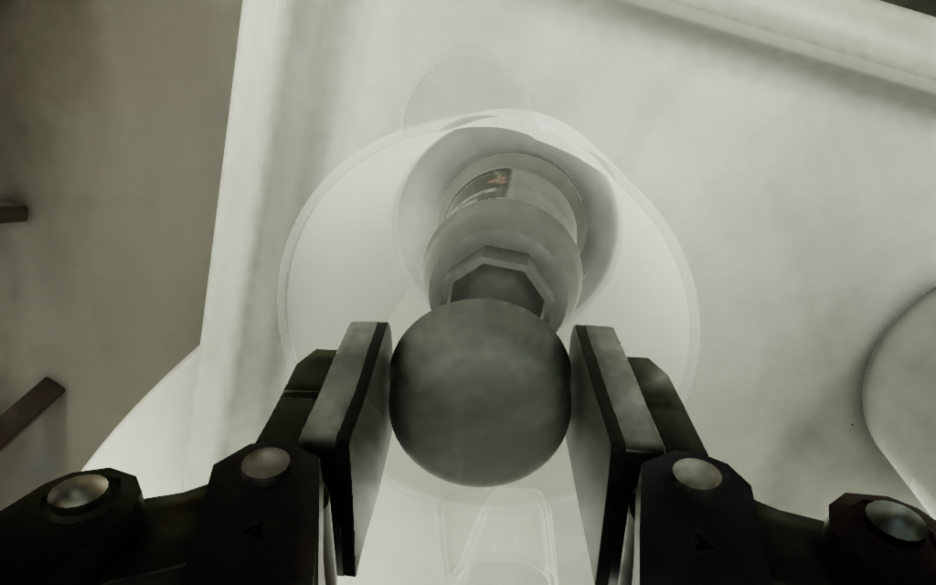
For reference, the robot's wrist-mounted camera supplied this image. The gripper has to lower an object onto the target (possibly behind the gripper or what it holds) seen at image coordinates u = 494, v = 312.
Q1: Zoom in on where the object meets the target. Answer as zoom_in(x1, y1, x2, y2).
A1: zoom_in(270, 215, 640, 585)
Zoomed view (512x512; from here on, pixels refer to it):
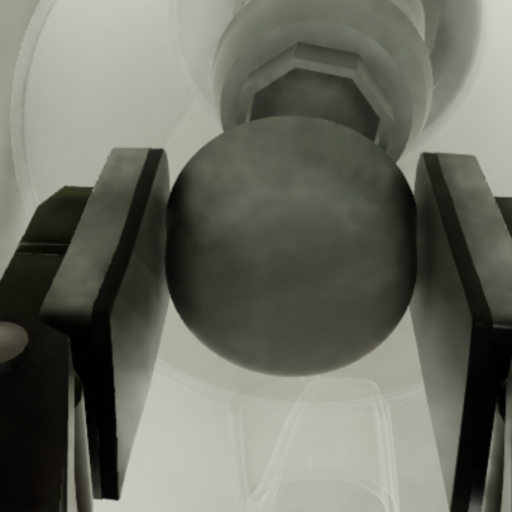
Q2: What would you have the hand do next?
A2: Tilt the object's rear end 5° left, pivoting on its leading end. Then push it straight on.
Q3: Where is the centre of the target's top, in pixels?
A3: (311, 135)
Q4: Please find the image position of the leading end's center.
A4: (291, 231)
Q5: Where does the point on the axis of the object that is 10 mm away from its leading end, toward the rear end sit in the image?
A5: (290, 277)
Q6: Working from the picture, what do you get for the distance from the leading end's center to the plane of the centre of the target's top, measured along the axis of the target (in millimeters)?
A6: 31 mm
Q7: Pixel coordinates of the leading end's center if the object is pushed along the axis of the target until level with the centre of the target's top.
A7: (310, 135)
